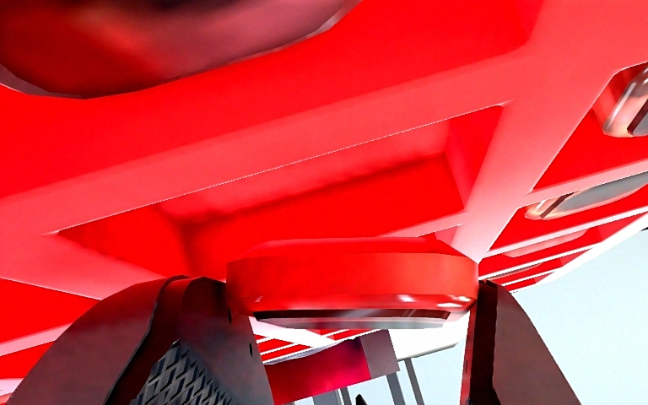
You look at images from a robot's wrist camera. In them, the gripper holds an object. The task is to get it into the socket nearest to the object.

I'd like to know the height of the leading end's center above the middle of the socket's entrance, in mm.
7.1 mm

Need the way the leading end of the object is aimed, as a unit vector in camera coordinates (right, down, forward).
[0.00, -0.97, 0.23]

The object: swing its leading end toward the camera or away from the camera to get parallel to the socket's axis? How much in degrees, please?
away, 1°

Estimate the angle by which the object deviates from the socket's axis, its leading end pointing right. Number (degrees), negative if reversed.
16

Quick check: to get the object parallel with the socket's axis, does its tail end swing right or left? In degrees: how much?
right, 16°

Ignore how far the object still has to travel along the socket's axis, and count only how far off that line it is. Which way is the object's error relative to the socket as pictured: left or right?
Right

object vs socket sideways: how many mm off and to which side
4.9 mm, right

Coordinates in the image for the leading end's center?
(356, 257)

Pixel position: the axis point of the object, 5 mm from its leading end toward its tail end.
(356, 292)

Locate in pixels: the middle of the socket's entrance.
(310, 220)

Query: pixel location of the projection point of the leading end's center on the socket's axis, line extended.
(323, 266)
